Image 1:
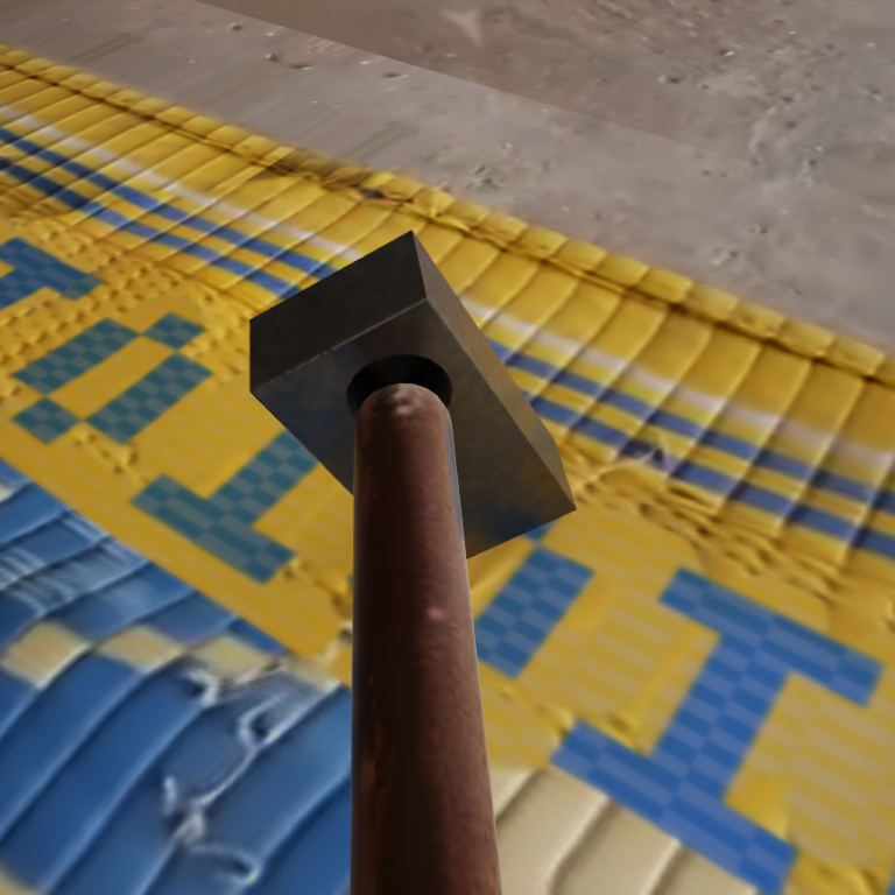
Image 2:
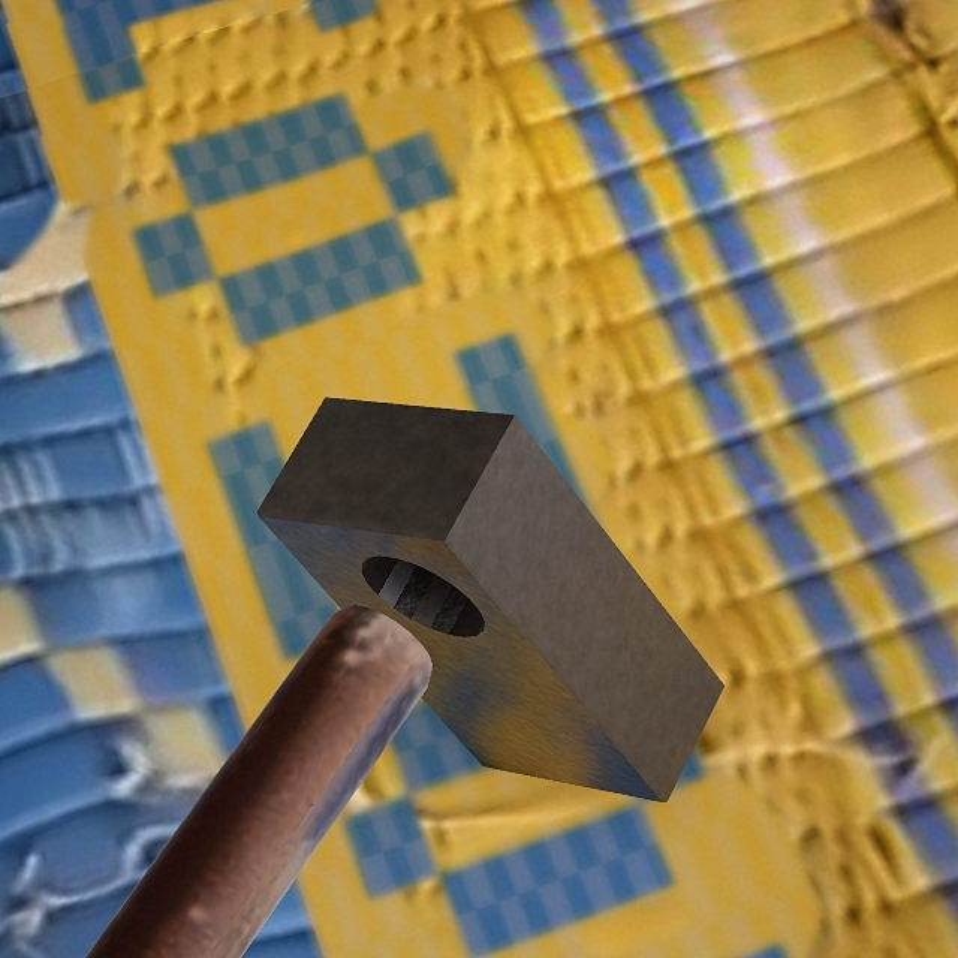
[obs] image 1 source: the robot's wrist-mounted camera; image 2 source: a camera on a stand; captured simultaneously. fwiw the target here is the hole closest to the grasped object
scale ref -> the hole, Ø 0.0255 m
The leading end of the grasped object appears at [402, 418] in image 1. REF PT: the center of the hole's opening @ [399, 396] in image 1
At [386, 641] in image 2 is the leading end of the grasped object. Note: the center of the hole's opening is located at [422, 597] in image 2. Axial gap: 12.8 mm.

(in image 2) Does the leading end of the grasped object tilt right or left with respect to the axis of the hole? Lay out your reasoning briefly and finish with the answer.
Leading end at [386, 641]
50 mm back along its center line: [233, 857]
If it were straight, that would be at [255, 874]
The difference has a component of 27.4 px left
At about 5.71 px/mm, that's 27.4 / 5.71 = 4.8 mm
Its tail end leans asin(4.8 / 50) = 6° that way, so its leading end points right
Final answer: right

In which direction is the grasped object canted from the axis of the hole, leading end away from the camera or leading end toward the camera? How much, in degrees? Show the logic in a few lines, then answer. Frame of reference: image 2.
If it were straight, the grasped object would be seen about 69° from end-on
It's seen about 67° from end-on
Its tail end leans 69 - 67 = 2° toward the camera, so its leading end points away from the camera
Final answer: 2 degrees away

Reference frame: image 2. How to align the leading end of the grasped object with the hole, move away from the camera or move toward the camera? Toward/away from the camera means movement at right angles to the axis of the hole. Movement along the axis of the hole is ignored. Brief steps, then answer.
Image 2: leading end at [386, 641], hole at [422, 597]
Image 1: leading end at [402, 418], hole at [399, 396]
Let g be the gap along the axis, d the offset away from image 2's camera, and s the offset to the right in image 2
s ≈ -1.9 mm
In image 2 it looks 10.3 mm out along the axis: 0.93 g + 0.37 d = 10.3
In image 1 it looks 5.1 mm out along the axis: 0.67 g + 0.69 d + 0.28 s = 5.1
Solving: g = 12.8 mm, d = -4.2 mm
Final answer: away
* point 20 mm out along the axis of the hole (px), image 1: [409, 454]
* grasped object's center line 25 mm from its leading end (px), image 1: [406, 494]
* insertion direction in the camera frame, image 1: [-0.15, -0.70, 0.70]
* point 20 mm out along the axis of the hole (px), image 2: [373, 686]
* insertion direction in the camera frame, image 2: [0.45, -0.80, 0.41]
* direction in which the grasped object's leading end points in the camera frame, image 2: [0.52, -0.73, 0.44]
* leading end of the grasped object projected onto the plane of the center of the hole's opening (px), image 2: [418, 584]
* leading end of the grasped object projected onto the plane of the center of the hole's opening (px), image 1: [396, 381]
